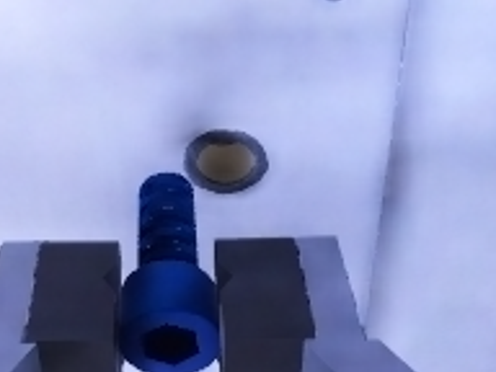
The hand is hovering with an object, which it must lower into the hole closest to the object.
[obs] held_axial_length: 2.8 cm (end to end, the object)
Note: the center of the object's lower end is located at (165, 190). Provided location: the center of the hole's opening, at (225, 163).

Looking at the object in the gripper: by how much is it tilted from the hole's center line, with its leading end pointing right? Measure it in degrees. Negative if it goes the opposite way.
-1
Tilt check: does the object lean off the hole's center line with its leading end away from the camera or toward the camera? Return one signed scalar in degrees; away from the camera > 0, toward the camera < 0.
1
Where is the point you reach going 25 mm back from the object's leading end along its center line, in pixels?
(169, 325)
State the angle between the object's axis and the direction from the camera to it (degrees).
40°
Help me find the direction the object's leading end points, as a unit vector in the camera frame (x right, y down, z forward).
[0.04, -0.53, 0.85]
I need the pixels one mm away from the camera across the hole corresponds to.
5.1
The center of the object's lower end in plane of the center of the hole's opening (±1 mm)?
no
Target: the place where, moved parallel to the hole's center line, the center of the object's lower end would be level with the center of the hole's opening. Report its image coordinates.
(165, 160)
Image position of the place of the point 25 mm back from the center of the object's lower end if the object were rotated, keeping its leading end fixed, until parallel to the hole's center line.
(165, 327)
